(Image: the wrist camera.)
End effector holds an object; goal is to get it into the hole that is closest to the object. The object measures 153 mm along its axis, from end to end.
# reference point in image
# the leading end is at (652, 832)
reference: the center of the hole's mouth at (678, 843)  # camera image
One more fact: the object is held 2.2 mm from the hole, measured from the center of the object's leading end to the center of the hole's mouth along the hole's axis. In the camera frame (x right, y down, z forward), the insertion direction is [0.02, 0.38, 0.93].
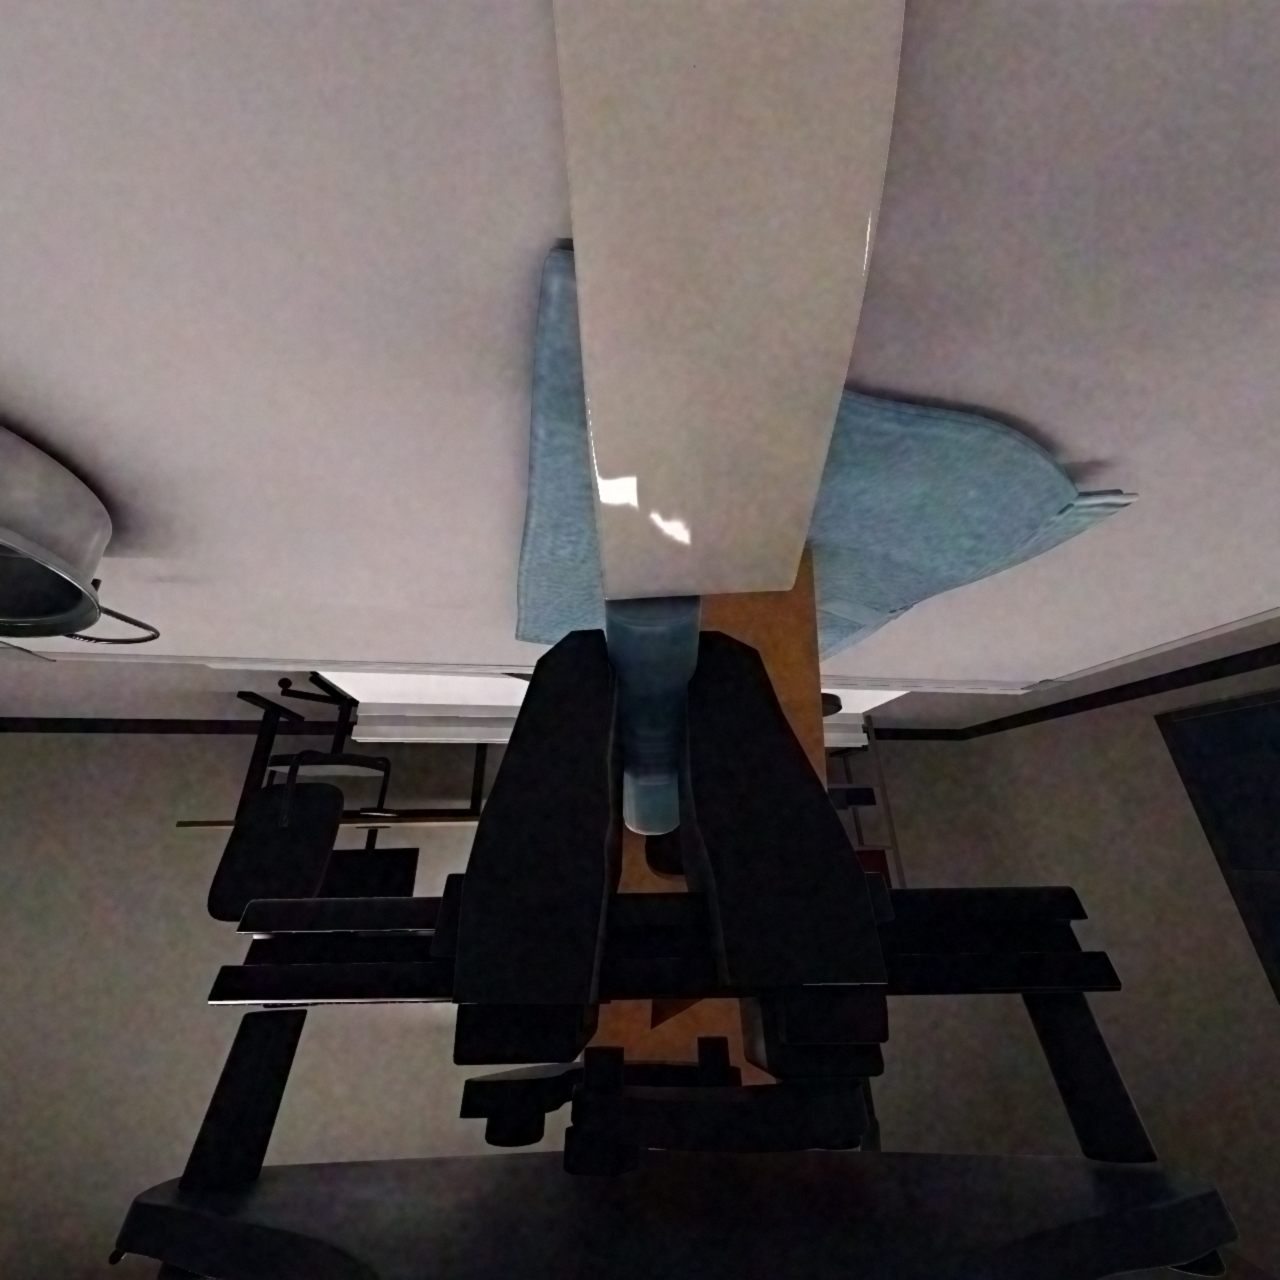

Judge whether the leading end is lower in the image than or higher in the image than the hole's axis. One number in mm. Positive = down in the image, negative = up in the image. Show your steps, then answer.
Leading end at (652, 832), hole at (678, 843)
Gap along the axis ≈ 2.2 mm
Pushed straight in, it lands at (652, 832)
Its miss has a component of 10.8 px up in the image
Scale that way ≈ 4.53 px/mm
Offset = 10.8 / 4.53 = 2.4 mm
=> -2.4
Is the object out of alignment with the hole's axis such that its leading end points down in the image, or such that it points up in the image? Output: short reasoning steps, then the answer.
Leading end at (652, 832)
50 mm back along its center line: (652, 687)
If it were straight, that would be at (656, 829)
The difference has a component of 147.2 px up in the image
At about 6.62 px/mm, that's 147.2 / 6.62 = 22.2 mm
Its rear end leans asin(22.2 / 50) = 26° that way, so its leading end points down in the image
=> down
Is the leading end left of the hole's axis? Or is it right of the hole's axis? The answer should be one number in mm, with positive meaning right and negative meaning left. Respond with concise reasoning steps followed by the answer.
Leading end at (652, 832), hole at (678, 843)
Gap along the axis ≈ 2.2 mm
Pushed straight in, it lands at (652, 832)
Its miss has a component of 25.2 px left
Scale that way ≈ 4.19 px/mm
Offset = 25.2 / 4.19 = 6.0 mm
=> -6.0
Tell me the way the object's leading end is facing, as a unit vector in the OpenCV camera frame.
[0.02, 0.75, 0.66]
